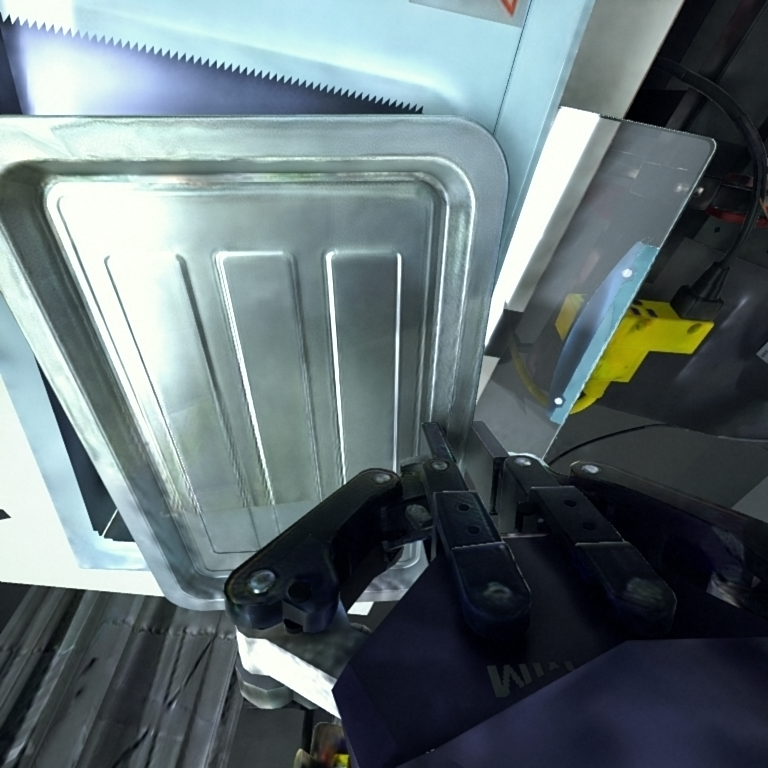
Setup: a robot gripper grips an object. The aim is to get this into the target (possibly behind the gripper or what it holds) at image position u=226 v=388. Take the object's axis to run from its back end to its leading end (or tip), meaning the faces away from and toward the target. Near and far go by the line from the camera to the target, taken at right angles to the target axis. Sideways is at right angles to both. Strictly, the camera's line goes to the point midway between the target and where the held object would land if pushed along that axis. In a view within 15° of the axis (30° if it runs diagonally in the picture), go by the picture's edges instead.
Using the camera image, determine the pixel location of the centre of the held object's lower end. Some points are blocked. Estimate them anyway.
(288, 433)
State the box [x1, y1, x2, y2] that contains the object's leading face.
[21, 167, 455, 576]
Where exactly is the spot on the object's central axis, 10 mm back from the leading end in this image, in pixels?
(284, 450)
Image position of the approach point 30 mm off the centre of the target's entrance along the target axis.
(203, 439)
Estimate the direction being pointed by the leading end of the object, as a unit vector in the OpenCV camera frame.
[-0.06, -0.56, 0.82]
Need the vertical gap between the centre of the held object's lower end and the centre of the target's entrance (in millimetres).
5.6 mm
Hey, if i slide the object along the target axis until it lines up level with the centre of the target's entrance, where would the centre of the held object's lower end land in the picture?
(289, 425)
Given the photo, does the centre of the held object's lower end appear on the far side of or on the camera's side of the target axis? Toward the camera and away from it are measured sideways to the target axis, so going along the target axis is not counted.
Far side
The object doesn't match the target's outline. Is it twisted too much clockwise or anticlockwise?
anticlockwise
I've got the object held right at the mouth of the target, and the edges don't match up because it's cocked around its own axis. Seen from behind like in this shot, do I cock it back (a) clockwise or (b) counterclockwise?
a
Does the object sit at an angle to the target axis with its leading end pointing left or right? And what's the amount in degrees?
0°
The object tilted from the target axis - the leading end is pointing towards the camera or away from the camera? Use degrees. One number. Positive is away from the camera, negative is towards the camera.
+1
